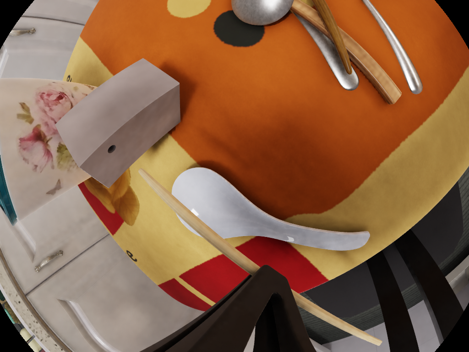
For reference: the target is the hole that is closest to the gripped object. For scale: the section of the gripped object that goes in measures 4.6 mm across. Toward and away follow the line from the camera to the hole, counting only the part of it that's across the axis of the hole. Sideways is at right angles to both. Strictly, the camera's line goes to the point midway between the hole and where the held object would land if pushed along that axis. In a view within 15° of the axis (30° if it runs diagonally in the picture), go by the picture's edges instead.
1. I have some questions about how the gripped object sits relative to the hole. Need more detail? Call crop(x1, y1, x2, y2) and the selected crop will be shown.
crop(70, 120, 180, 230)
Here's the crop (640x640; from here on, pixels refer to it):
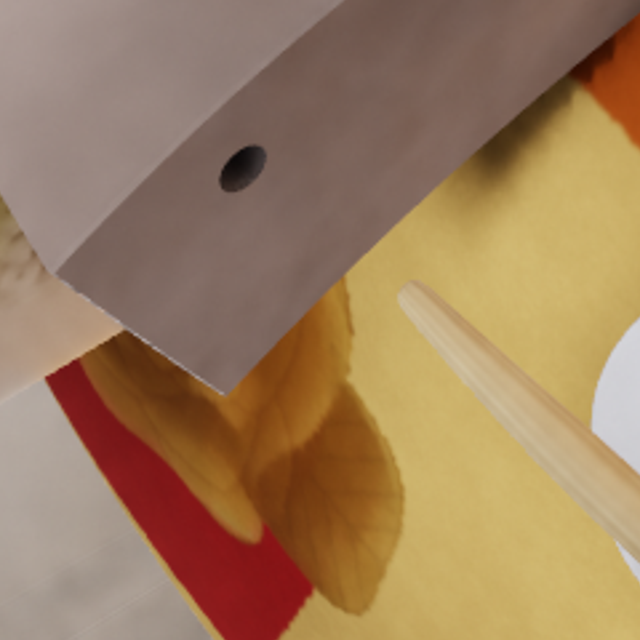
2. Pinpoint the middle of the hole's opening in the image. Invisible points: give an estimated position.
(243, 169)
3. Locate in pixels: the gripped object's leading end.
(406, 289)
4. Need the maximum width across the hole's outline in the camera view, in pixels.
58 px
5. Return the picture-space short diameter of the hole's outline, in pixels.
33 px
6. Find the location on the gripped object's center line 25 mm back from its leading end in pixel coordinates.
(627, 506)
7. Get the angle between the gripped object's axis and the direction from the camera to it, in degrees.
65°
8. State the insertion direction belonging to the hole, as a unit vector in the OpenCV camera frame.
[-0.76, -0.65, 0.04]
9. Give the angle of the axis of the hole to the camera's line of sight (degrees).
54°
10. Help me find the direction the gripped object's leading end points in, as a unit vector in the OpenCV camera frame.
[-0.76, -0.65, 0.04]
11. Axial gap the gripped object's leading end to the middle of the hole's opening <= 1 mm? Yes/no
No
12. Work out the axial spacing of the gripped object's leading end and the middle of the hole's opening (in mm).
22 mm
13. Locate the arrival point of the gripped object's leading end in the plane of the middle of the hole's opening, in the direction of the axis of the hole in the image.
(261, 127)
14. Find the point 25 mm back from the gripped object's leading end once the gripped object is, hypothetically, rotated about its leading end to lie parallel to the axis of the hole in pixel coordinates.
(627, 507)
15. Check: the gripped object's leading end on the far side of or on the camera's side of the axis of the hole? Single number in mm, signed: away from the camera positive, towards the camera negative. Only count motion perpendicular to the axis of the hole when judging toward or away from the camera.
-3
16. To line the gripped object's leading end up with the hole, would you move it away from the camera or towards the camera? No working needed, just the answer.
Away
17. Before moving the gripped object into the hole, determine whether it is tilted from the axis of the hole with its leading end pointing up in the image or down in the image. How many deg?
0°
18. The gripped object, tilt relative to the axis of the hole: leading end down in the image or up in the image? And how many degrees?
0°
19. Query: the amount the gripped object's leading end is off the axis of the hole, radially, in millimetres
4 mm
